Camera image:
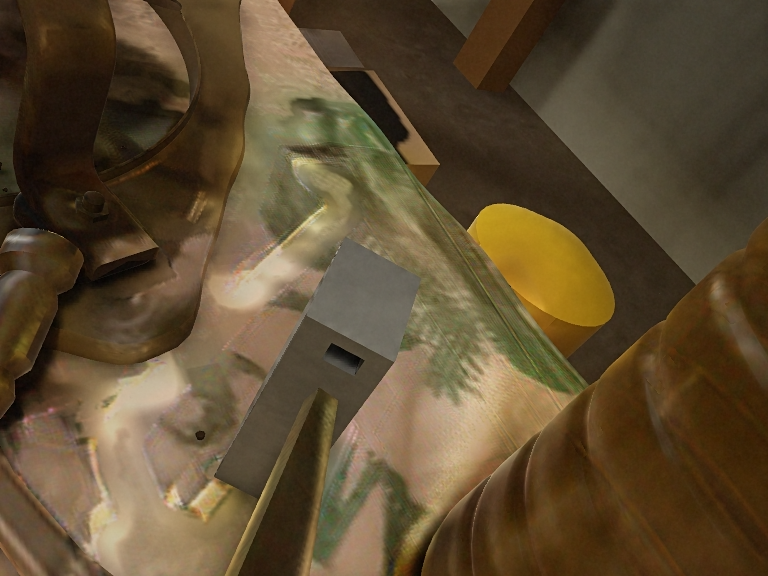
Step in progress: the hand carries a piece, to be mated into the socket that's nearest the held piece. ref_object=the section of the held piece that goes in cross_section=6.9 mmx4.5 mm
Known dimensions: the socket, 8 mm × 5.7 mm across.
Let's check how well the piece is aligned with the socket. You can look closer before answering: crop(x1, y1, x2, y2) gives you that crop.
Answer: crop(170, 286, 460, 576)
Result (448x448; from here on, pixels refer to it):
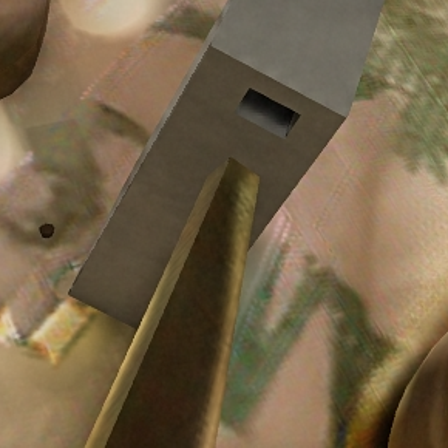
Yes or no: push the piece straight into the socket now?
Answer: No. Tilt the piece's rear end 4° to the left and 9° further from the camera, pivoting on its leading end. Twist it 15° anticlockwise, as seen from its rear end. Move the piece 1.0 mm to the right and 2.8 mm further from the camera. Then guide it straight in.
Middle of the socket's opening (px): (267, 113)
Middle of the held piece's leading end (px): (234, 175)
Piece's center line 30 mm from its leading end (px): (179, 360)
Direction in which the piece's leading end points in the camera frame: [0.11, -0.49, 0.87]
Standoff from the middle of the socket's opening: 15.2 mm
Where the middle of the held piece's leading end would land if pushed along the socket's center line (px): (266, 97)
